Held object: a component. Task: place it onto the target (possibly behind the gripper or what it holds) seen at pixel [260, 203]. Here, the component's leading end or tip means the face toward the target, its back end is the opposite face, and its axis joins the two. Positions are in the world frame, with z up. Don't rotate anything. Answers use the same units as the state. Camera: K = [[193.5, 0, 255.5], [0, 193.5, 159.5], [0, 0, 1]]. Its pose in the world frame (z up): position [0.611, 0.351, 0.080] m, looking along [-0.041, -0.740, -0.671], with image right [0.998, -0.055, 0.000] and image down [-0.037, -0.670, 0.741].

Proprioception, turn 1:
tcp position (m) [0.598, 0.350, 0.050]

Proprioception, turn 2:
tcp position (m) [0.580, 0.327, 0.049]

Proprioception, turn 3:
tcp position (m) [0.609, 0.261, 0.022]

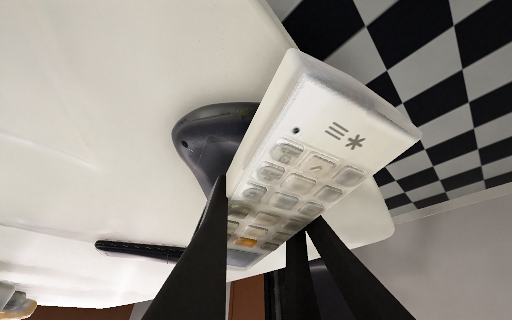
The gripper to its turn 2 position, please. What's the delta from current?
[-0.029, 0.066, 0.027]

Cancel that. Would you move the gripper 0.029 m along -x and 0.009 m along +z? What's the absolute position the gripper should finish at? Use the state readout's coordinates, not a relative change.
[0.580, 0.261, 0.031]
